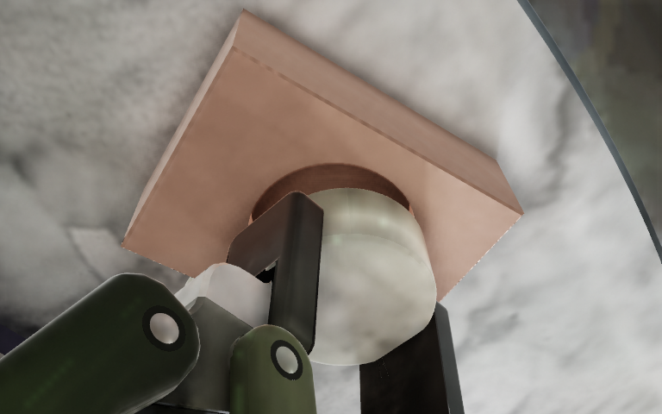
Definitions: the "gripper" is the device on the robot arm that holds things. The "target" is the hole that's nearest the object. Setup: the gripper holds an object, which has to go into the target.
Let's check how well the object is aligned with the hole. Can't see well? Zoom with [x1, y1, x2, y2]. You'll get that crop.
[160, 70, 490, 400]
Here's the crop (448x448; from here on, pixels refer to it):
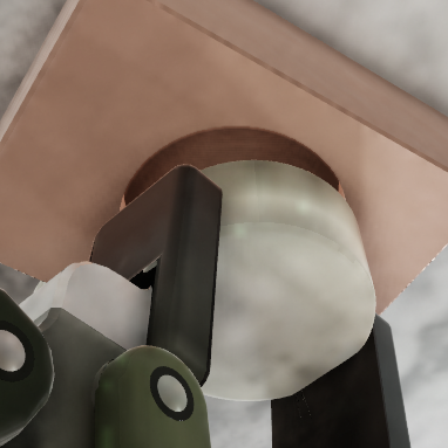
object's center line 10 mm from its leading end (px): (252, 293)
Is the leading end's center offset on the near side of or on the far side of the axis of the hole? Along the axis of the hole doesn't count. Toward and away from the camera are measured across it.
far side
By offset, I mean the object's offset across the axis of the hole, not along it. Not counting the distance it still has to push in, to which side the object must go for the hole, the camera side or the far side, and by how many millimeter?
To the camera side, 4 mm.
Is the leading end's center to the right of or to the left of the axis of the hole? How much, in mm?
2 mm right
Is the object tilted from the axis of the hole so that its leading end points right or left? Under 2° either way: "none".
none
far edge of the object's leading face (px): (254, 332)
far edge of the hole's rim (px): (240, 310)
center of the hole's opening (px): (233, 225)
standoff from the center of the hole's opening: 2 mm
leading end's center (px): (249, 252)
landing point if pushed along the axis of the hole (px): (248, 245)
